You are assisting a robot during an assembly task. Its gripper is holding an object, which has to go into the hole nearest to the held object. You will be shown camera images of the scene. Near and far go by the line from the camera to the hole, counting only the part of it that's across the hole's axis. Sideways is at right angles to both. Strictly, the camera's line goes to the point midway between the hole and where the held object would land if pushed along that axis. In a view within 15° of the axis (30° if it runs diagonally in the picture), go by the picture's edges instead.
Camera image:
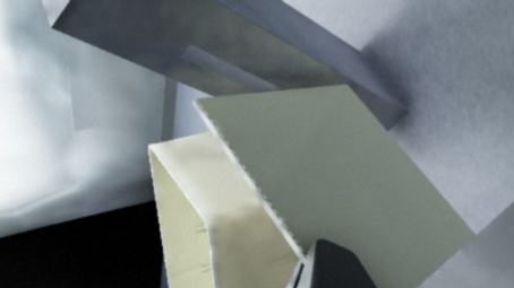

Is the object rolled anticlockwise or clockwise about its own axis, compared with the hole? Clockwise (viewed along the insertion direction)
anticlockwise

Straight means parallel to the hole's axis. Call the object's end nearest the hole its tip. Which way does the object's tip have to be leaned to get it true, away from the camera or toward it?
Away

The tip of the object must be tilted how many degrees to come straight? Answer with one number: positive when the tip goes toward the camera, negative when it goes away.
-12°

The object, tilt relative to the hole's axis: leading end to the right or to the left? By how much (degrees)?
left, 5°

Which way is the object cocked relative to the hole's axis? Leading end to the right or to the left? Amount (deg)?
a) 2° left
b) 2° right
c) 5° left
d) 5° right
c

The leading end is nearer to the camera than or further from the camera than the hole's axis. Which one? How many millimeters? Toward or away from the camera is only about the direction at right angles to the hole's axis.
nearer, 4.9 mm

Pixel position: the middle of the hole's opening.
(263, 87)

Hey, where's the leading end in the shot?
(277, 92)

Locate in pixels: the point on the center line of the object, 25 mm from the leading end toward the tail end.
(323, 150)

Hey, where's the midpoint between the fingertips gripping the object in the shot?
(329, 258)

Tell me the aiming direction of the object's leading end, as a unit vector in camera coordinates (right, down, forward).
[-0.53, -0.74, 0.41]

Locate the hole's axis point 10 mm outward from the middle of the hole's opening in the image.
(276, 107)

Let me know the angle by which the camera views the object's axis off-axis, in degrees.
62°

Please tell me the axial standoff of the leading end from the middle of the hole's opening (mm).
9.0 mm

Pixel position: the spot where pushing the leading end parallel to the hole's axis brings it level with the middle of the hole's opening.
(266, 74)
